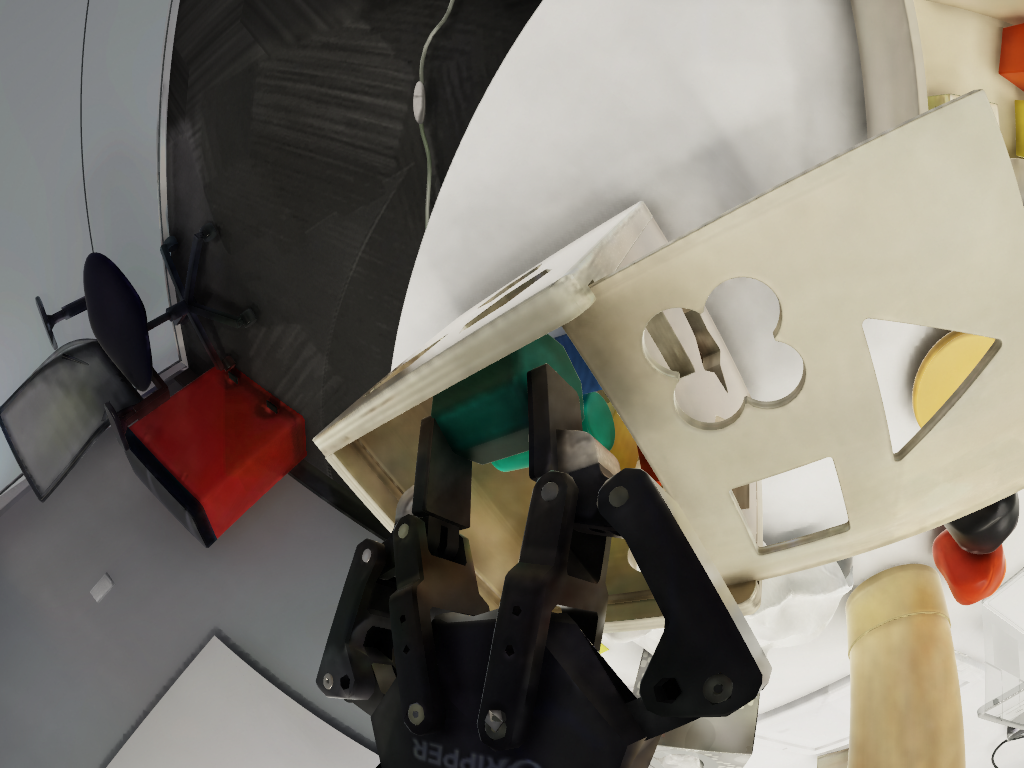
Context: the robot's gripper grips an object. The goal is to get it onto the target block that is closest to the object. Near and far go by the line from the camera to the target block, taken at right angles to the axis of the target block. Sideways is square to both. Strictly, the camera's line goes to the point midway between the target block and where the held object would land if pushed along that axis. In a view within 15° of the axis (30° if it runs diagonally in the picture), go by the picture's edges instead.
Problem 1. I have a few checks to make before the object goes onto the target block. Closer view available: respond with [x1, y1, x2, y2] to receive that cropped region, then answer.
[430, 290, 700, 560]
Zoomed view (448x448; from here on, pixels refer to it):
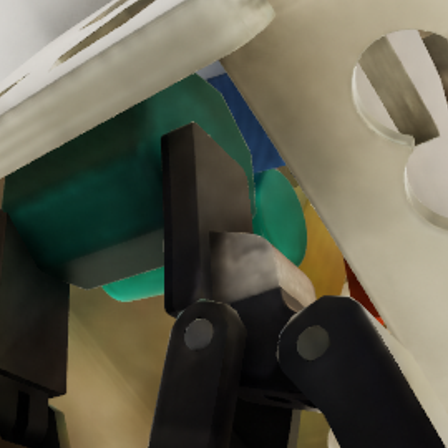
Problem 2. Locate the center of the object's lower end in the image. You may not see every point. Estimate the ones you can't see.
(168, 152)
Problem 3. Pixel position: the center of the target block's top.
(218, 131)
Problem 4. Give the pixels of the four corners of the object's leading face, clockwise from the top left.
(89, 145), (218, 84), (256, 160), (123, 212)
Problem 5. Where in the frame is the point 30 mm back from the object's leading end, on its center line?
(103, 199)
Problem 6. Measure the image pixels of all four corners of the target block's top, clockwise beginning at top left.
(148, 96), (246, 67), (288, 167), (192, 188)
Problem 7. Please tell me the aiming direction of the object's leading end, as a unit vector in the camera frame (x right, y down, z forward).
[0.48, -0.32, 0.82]
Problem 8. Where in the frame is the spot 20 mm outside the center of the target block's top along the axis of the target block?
(193, 169)
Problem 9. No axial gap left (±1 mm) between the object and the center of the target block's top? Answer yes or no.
no
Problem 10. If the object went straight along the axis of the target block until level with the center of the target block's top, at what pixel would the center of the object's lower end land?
(199, 109)
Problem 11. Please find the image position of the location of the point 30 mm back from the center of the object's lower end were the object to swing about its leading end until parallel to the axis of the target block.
(116, 223)
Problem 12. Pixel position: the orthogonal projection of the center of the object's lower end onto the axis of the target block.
(189, 176)
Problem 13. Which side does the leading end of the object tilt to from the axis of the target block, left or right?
right
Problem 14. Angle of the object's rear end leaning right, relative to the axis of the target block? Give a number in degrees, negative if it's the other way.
-10
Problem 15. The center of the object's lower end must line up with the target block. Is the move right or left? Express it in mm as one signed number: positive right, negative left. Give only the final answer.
7
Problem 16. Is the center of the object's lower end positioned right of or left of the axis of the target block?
left
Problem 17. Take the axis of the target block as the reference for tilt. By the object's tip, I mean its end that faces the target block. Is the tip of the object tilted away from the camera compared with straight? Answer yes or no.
yes
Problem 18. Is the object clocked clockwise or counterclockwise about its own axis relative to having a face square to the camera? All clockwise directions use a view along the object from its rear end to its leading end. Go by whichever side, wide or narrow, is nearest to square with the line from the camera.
clockwise
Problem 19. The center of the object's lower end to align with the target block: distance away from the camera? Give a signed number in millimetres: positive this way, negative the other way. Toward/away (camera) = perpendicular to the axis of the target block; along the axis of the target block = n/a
2
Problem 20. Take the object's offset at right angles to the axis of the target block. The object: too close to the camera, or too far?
Too close
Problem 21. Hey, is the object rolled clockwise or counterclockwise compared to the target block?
counterclockwise
